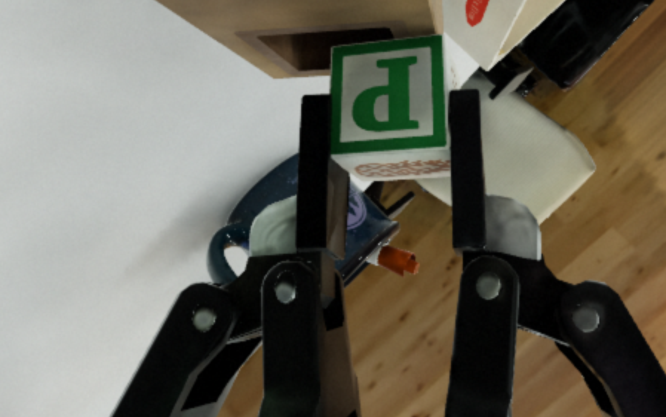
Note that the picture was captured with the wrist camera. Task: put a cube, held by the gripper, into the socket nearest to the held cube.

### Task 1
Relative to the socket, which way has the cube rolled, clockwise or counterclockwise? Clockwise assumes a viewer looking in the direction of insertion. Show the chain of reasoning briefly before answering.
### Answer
Across its leading end, its midline runs from (348, 67) to (453, 56)
Matched to the socket, that would run from (347, 65) to (453, 58)
So it's rolled about 6° counterclockwise
Answer: counterclockwise
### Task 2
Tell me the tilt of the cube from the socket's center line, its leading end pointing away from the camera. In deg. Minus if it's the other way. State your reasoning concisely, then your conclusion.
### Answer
If it were straight, the cube would be seen about 74° from end-on
It's seen about 65° from end-on
Its tail end leans 74 - 65 = 9° toward the camera, so its leading end points away from the camera
Answer: 9
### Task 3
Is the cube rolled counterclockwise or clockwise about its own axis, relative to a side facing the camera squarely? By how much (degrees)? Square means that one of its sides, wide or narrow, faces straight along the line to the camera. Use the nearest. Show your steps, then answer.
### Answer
Across its leading end, its midline runs from (348, 67) to (453, 56)
Square to the camera, that would run from (346, 62) to (453, 62)
So it's rolled about 13° counterclockwise
Answer: counterclockwise, 13 deg
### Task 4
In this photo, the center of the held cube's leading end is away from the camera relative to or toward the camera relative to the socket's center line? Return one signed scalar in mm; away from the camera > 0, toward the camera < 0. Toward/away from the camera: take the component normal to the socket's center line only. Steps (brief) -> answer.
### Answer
Leading end at (399, 62), socket at (338, 51)
Gap along the axis ≈ 2.7 mm
Pushed straight in, it lands at (399, 52)
Its miss has a component of 1.4 px away from the camera
Scale that way ≈ 1.09 px/mm
Offset = 1.4 / 1.09 = 1.3 mm
Answer: 1.3
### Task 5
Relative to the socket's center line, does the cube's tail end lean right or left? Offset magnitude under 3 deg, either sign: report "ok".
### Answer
ok
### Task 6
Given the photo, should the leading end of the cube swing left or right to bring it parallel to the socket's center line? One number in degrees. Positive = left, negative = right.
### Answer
1
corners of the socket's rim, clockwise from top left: (255, 36), (389, 27), (406, 64), (298, 71)
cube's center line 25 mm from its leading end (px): (400, 150)
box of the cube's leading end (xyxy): [330, 31, 460, 86]
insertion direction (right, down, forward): [-0.03, -0.97, 0.22]
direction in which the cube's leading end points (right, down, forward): [-0.01, -0.93, 0.37]
